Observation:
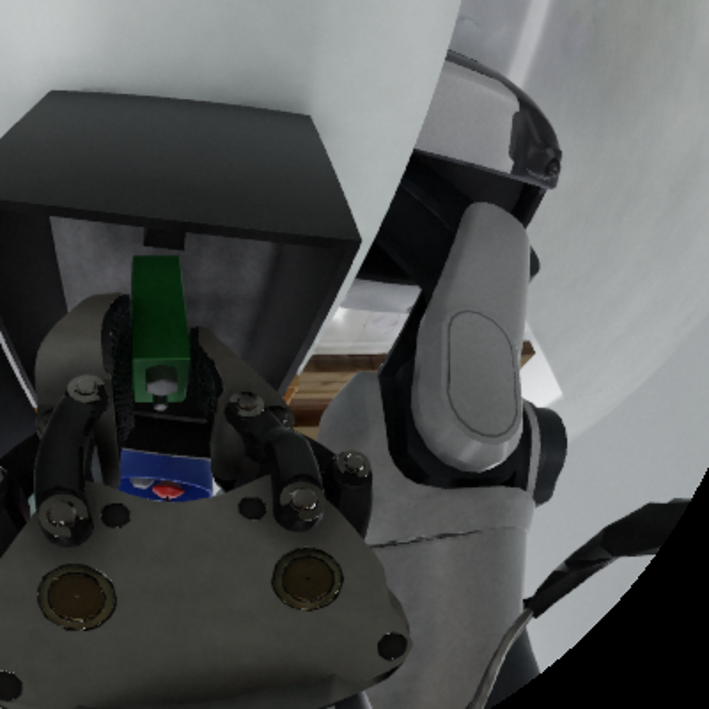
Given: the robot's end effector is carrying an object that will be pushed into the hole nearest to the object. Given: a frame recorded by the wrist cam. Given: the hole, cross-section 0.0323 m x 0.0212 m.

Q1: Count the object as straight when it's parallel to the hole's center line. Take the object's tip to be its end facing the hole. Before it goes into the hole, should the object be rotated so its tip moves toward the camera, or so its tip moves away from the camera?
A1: It should be rotated so its tip moves toward the camera.
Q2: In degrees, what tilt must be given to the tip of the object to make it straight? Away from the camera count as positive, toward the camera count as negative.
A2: -3°
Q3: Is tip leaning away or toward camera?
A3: away
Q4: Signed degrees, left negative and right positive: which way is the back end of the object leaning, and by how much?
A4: +10°
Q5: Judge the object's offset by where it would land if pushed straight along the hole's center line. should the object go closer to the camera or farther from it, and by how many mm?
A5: closer to the camera, 1.7 mm
